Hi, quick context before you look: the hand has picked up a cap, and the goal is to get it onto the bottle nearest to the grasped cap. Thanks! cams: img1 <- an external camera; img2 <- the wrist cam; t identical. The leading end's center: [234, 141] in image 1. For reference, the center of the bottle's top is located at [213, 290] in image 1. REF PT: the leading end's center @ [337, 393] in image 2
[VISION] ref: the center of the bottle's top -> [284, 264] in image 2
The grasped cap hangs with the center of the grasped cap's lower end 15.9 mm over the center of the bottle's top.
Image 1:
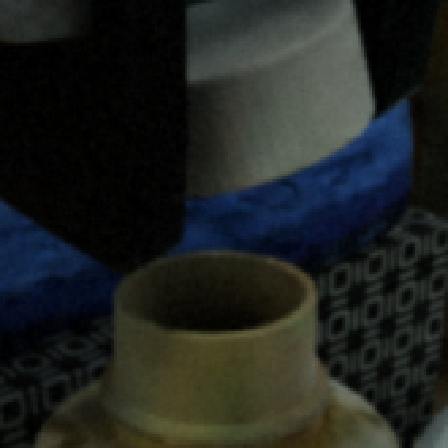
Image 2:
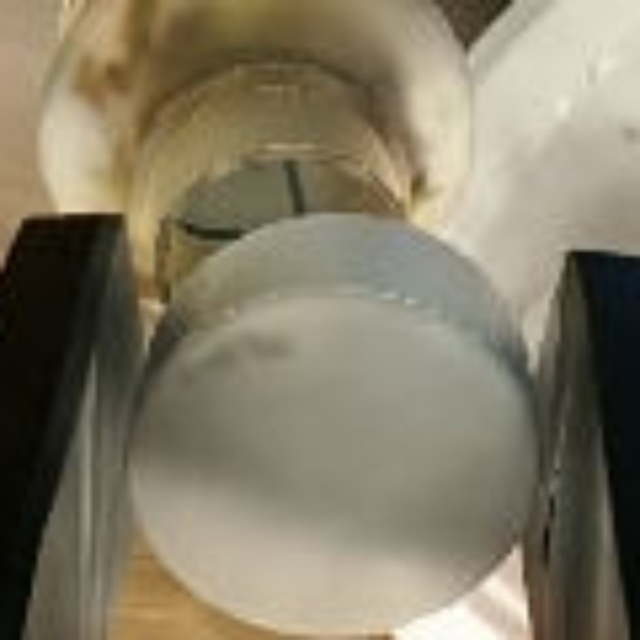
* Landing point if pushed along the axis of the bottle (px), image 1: [231, 285]
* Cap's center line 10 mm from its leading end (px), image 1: [212, 45]
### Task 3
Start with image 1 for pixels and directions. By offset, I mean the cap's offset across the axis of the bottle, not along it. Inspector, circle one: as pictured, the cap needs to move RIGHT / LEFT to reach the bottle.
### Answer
Left
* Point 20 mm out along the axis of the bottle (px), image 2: [316, 424]
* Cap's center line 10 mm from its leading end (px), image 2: [334, 472]
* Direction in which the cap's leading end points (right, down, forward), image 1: [0.31, 0.82, 0.49]
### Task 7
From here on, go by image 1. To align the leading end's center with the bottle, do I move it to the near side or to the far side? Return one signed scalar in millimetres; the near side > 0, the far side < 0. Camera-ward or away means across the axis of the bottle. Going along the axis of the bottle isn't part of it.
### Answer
1.1
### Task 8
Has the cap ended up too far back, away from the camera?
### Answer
Yes
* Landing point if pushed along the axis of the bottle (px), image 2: [309, 270]
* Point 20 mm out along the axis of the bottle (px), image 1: [214, 105]
